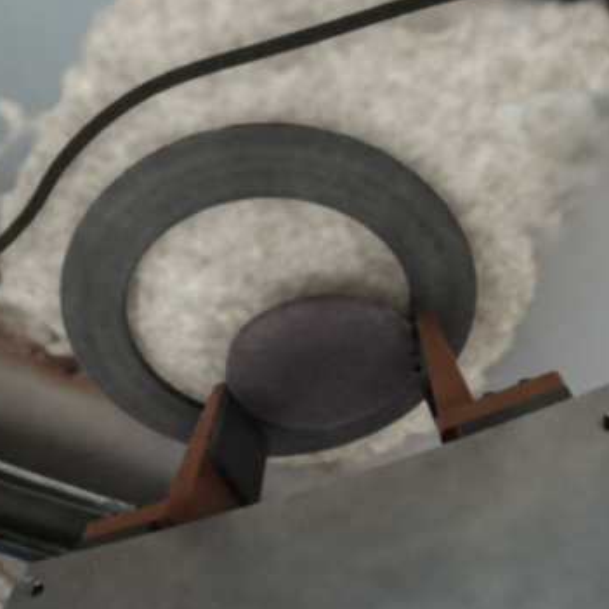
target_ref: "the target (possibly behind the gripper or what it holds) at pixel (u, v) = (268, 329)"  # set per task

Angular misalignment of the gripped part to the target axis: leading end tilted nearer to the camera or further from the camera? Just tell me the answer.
Nearer
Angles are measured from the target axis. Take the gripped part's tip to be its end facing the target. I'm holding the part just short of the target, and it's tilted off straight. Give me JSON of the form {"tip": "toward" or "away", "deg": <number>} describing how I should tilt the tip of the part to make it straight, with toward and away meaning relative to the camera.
{"tip": "away", "deg": 6}
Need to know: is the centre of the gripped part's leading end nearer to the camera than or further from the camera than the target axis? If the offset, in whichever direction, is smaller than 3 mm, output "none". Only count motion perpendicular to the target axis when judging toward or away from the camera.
Further
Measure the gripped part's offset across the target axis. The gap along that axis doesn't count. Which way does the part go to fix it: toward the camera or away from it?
Toward the camera, 11 mm.
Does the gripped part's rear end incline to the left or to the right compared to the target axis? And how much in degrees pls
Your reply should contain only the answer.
2 degrees right
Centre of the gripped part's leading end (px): (321, 361)
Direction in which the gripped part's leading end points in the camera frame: [-0.10, -0.73, 0.68]
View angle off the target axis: 40 degrees
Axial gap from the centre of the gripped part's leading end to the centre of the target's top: 4 mm
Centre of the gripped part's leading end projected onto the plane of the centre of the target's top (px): (320, 353)
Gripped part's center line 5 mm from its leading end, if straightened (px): (322, 373)
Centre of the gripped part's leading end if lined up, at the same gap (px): (269, 337)
